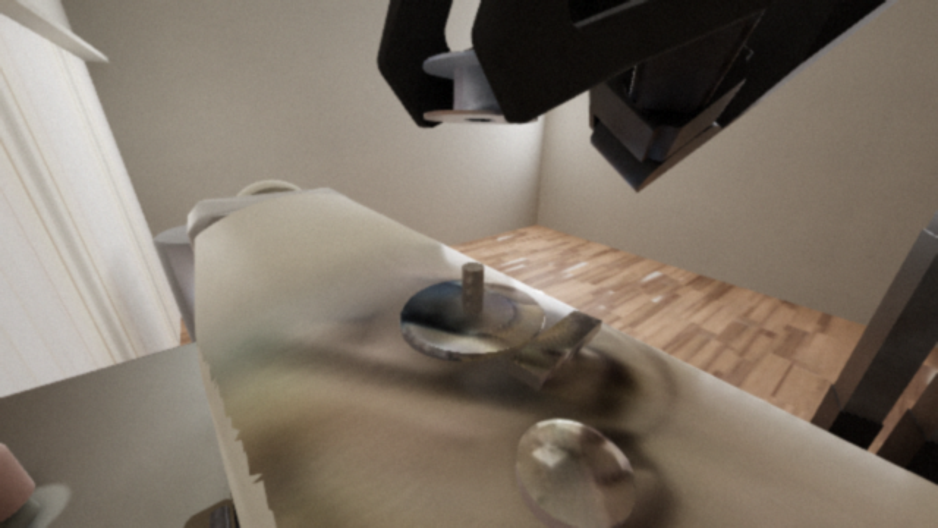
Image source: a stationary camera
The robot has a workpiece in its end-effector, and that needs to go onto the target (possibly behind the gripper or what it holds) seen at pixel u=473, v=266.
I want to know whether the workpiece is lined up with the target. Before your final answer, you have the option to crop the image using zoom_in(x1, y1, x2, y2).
zoom_in(340, 20, 660, 340)
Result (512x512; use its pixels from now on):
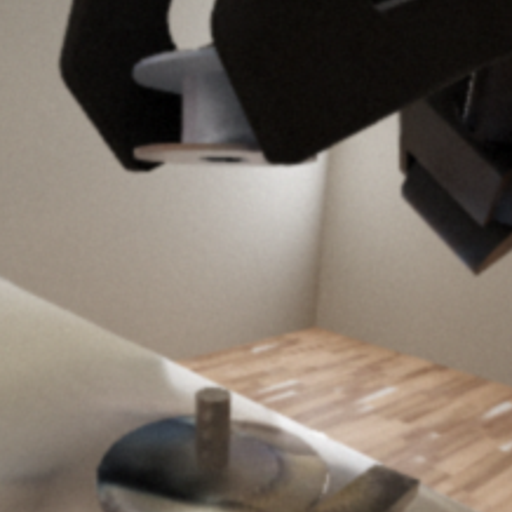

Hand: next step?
Tilt the workpiece's upper end 4.1 degrees nearer to the camera, pivoting on its lower end. Shift the workpiece 1.1 mm to the left and 7.9 mm further from the camera. Then guide it straight on.
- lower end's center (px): (225, 159)
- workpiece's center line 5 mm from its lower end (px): (226, 111)
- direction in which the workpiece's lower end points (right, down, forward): [-0.02, 0.94, 0.33]
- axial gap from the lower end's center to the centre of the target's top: 33.2 mm
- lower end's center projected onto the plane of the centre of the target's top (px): (220, 417)
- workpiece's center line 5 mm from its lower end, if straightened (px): (226, 111)
